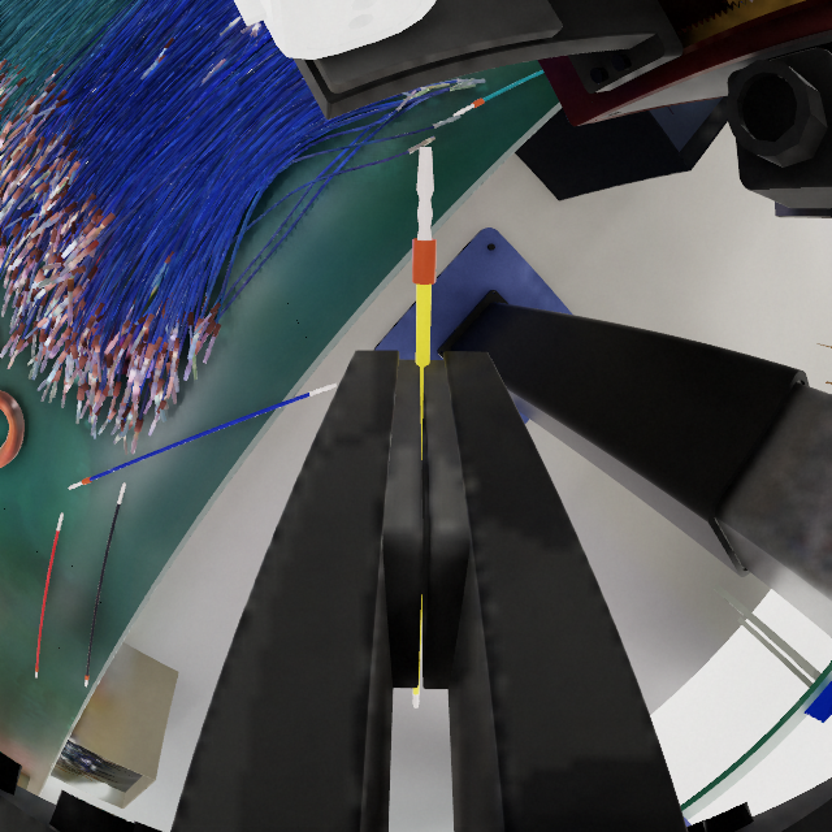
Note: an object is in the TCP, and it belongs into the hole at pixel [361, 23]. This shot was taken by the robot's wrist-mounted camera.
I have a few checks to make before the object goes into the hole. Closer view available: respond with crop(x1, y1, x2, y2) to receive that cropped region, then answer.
crop(240, 0, 650, 410)
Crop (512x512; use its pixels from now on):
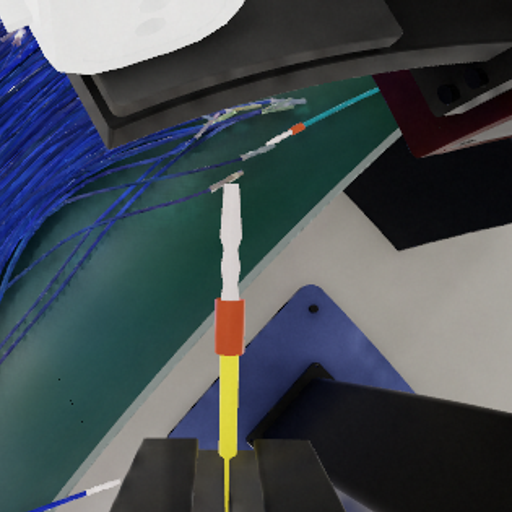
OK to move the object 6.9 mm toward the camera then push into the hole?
No. Swing the object's tail end 26° right and 5° toward the camera, pivoting on its leading end. Then make that move, and slide it straight in.
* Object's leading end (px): [231, 184]
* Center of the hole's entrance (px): [151, 29]
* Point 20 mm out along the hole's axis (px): [247, 207]
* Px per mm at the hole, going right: 11.2
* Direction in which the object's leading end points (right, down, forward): [0.01, -0.86, -0.51]
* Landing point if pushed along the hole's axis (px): [163, 56]
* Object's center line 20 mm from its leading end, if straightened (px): [312, 362]
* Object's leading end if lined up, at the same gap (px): [228, 169]
